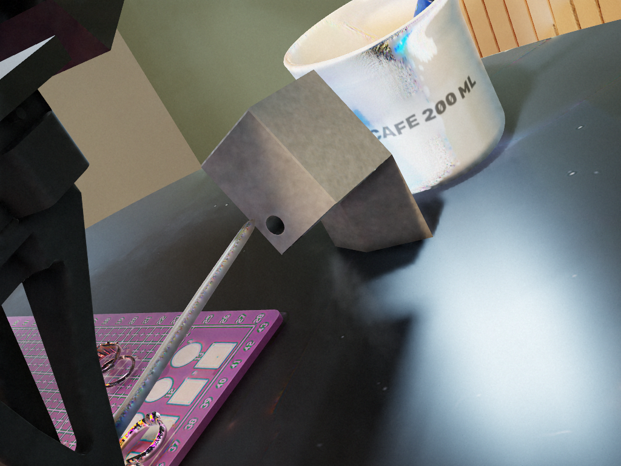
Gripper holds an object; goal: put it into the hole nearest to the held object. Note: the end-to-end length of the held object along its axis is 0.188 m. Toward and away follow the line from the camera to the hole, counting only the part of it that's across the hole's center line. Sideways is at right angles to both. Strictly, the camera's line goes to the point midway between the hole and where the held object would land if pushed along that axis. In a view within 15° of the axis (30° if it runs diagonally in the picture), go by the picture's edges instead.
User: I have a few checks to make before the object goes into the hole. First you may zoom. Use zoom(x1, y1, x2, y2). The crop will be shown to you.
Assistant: zoom(190, 160, 300, 270)
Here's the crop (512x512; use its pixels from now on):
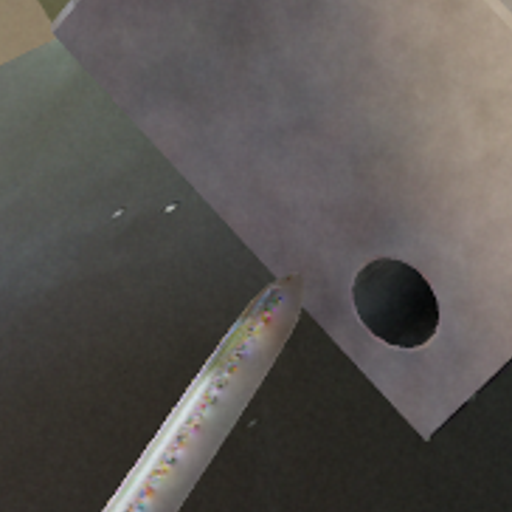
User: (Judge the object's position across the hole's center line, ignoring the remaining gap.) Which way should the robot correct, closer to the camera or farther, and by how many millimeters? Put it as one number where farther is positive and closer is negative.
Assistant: -1.6 mm
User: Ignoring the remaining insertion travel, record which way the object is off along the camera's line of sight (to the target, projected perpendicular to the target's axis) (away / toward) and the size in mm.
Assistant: Away, 1.6 mm
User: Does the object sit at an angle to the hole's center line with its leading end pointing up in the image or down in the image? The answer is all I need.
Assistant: Up
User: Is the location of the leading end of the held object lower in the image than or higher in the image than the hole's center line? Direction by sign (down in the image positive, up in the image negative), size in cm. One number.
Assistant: -0.61
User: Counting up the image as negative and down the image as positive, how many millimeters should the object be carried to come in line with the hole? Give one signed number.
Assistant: +6.1 mm
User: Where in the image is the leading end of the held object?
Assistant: (298, 276)
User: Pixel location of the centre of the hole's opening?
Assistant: (395, 302)
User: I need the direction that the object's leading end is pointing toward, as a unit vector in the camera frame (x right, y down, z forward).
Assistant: [0.38, -0.62, 0.69]
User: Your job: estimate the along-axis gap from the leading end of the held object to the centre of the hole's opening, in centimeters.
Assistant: 0.48
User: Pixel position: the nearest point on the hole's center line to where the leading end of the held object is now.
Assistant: (362, 330)
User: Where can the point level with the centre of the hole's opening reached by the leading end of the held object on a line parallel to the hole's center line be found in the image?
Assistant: (332, 249)
